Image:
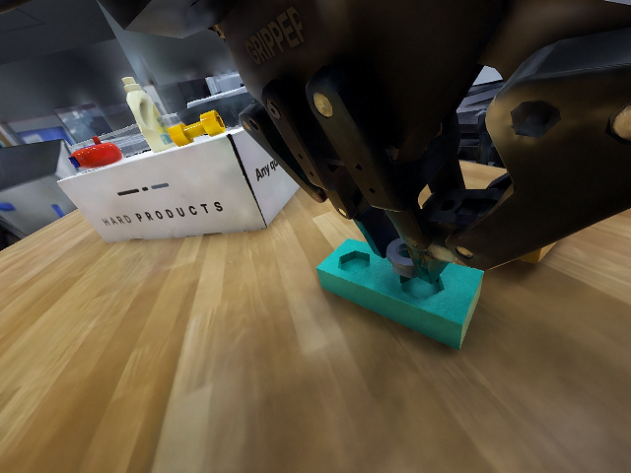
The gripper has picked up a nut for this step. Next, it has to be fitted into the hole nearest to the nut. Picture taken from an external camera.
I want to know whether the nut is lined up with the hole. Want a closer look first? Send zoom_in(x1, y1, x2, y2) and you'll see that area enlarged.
zoom_in(350, 220, 460, 330)
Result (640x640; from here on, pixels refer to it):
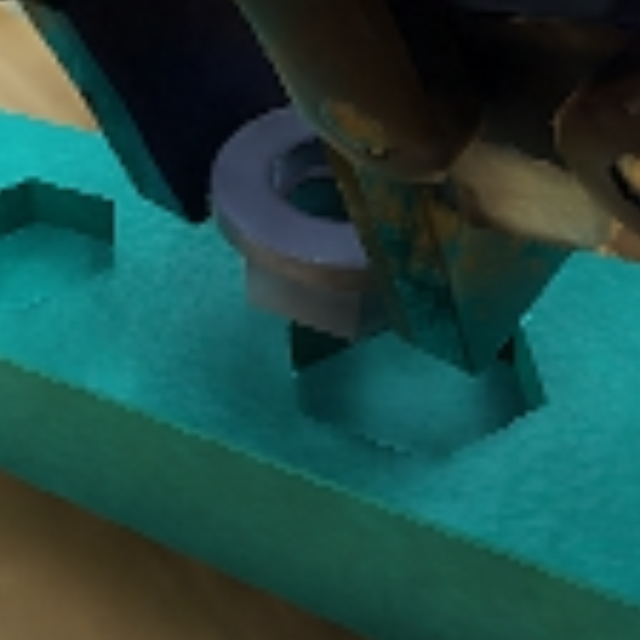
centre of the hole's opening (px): [411, 362]
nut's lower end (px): [340, 265]
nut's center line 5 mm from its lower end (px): [340, 228]
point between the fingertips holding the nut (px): [356, 206]
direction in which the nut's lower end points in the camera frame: [0.23, 0.79, 0.57]
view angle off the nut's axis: 46°
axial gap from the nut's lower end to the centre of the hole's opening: 7.8 mm
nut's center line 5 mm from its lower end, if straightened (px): [338, 226]
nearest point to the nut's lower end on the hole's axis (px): [410, 303]
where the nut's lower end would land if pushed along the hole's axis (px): [343, 323]
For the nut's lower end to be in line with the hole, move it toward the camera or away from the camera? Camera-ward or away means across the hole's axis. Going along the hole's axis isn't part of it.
toward
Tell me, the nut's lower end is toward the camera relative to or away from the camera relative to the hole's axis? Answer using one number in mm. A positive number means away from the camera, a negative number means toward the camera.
5.2
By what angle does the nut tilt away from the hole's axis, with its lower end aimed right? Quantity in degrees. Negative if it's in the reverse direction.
-2
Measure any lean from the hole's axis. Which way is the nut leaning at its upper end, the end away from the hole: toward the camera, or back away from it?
Toward the camera
